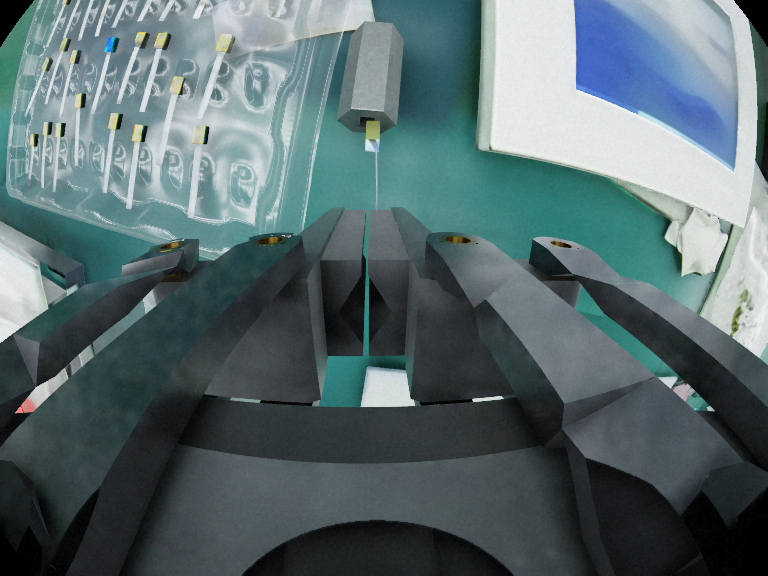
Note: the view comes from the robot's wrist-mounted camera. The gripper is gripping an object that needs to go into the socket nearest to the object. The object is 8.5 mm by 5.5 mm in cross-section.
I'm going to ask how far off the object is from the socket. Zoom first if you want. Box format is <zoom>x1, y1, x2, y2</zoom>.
<zoom>310, 90, 420, 200</zoom>
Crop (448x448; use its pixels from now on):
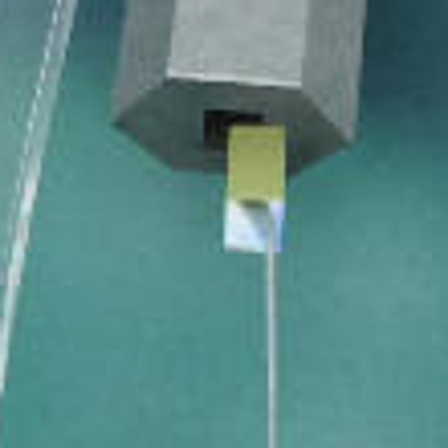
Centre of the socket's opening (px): [231, 131]

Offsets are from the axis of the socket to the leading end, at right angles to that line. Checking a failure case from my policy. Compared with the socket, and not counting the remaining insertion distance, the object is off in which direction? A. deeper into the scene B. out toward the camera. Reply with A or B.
A
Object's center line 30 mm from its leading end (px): [250, 375]
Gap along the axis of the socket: 1.3 mm

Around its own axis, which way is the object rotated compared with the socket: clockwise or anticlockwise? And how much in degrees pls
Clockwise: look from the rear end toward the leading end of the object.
Anticlockwise, 1.2°

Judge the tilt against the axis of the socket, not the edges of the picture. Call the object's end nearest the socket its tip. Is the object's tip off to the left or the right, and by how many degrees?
The left, 2.7°

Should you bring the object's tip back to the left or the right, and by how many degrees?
The right, 2.7°

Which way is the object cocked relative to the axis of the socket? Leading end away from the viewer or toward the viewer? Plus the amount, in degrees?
Away, 20.0°
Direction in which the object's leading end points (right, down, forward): [0.00, -0.96, 0.30]
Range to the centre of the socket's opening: 13.7 cm
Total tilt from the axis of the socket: 20.2°
